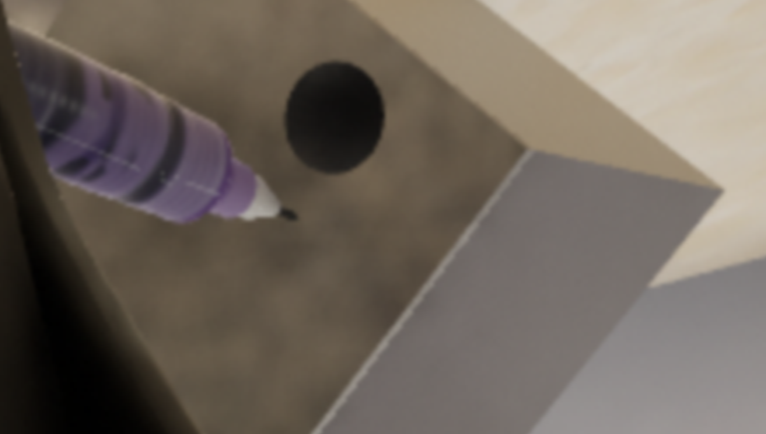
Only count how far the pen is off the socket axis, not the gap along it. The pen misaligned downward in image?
Yes

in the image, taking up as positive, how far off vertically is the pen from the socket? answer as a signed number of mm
-9.7 mm

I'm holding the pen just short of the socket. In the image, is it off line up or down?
down

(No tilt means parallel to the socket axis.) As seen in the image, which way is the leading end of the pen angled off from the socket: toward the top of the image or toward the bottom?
bottom

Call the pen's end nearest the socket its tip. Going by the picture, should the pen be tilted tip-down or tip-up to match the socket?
tip-up

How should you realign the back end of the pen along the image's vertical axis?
Tilt it down

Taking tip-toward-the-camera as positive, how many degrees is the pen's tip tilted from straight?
8 degrees

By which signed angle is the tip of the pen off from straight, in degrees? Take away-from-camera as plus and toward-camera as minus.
-8°

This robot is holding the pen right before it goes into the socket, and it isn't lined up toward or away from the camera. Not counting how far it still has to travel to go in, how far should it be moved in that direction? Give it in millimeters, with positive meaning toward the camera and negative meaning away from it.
+1.0 mm
